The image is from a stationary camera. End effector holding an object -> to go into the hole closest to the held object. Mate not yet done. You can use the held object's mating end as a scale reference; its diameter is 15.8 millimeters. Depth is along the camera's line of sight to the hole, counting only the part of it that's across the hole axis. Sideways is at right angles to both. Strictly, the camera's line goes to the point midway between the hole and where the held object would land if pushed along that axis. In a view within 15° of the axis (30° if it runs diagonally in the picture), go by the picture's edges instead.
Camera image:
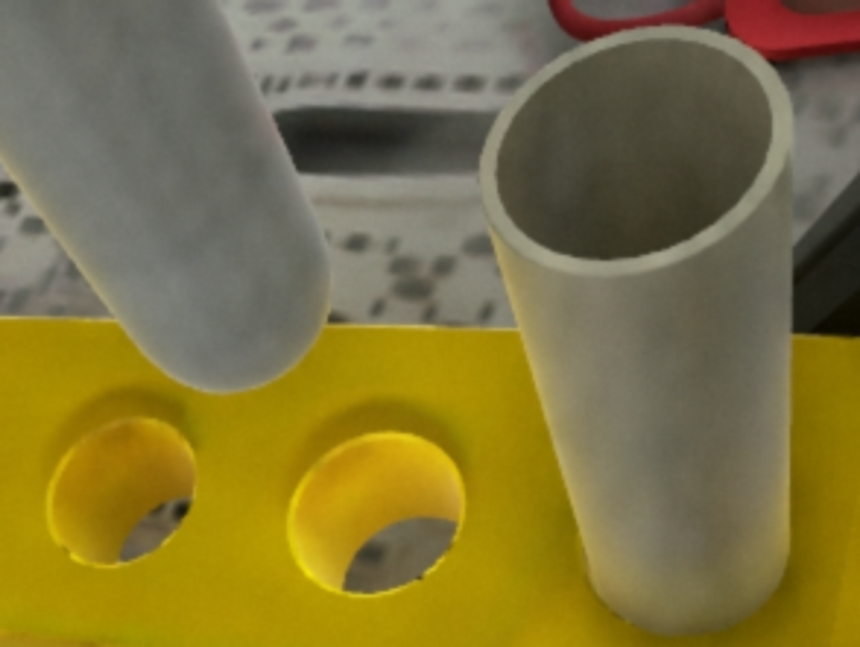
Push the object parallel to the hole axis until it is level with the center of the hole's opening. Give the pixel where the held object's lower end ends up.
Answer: [355, 501]

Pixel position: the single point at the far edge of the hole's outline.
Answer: [336, 450]

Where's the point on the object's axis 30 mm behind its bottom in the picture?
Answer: [87, 48]

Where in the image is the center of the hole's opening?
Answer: [373, 513]

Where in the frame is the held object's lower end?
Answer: [251, 327]

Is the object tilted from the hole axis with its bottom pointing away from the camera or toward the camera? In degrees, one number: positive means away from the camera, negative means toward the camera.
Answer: -2

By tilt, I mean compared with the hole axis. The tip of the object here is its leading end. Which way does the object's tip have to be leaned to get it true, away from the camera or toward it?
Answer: Away

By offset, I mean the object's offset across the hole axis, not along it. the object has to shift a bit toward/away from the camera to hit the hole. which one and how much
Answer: toward, 2.1 mm

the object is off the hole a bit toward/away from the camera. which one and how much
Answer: away, 2.1 mm

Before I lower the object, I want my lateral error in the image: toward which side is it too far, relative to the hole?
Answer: The left.

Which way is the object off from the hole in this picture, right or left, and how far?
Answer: Left, 0.9 mm
